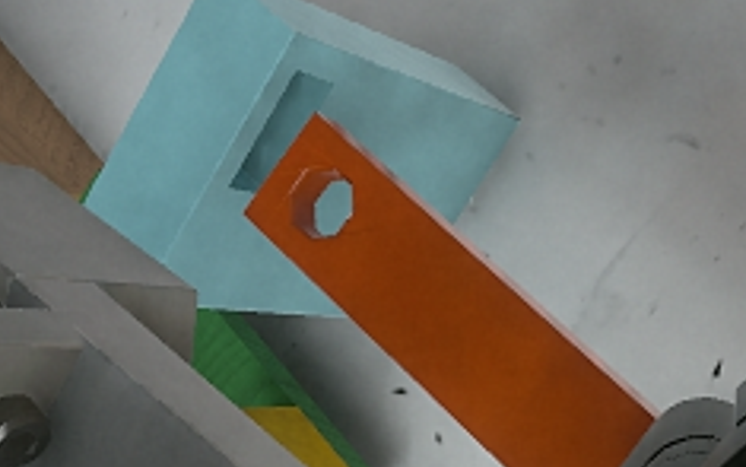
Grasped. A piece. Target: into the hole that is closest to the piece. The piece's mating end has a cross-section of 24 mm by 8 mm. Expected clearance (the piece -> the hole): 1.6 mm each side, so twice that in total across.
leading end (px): (290, 167)
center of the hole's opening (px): (281, 135)
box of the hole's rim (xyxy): [228, 70, 334, 195]
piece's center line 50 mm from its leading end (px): (463, 329)
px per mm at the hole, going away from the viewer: 3.4
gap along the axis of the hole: 10.8 mm
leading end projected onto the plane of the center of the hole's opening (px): (255, 135)
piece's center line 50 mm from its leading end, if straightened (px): (465, 328)
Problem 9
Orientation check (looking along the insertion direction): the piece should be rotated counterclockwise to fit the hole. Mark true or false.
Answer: True
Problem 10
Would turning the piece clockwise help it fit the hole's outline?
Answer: No.
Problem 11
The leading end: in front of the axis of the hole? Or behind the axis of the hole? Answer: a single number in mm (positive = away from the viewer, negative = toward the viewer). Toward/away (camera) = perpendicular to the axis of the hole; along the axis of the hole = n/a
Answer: -5.4
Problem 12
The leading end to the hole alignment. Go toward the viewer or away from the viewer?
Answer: away
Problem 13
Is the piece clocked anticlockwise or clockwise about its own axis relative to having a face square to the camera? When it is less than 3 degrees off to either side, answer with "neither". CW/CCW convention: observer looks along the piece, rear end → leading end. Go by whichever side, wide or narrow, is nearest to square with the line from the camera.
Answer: anticlockwise
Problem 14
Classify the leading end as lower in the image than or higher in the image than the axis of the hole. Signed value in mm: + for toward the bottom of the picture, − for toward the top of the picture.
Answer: 3.6
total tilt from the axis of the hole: 1 degree
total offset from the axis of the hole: 6.5 mm
